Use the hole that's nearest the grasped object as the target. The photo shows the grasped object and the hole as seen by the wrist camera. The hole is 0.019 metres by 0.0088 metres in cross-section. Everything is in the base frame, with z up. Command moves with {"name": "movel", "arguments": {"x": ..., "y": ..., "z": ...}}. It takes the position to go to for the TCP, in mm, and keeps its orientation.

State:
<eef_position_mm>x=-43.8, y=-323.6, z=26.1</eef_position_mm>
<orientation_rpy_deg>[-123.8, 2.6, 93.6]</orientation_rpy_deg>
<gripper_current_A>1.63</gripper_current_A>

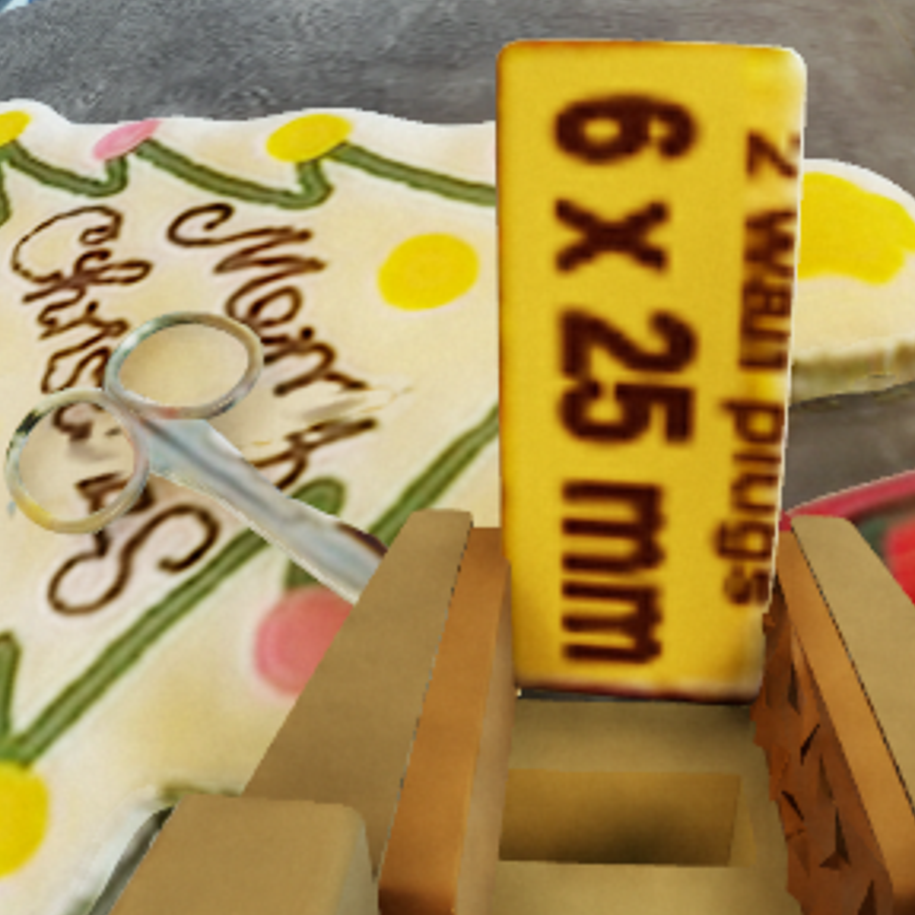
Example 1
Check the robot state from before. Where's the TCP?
x=-43.8, y=-323.6, z=26.1
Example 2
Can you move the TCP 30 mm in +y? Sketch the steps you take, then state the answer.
Now at x=-43.8, y=-323.6, z=26.1
Move by x=0.0, y=30.0, z=0.0
x: -43.8 + 0.0 = -43.8
y: -323.6 + 30.0 = -293.6
z: 26.1 + 0.0 = 26.1
So: {"name": "movel", "arguments": {"x": -43.8, "y": -293.6, "z": 26.1}}
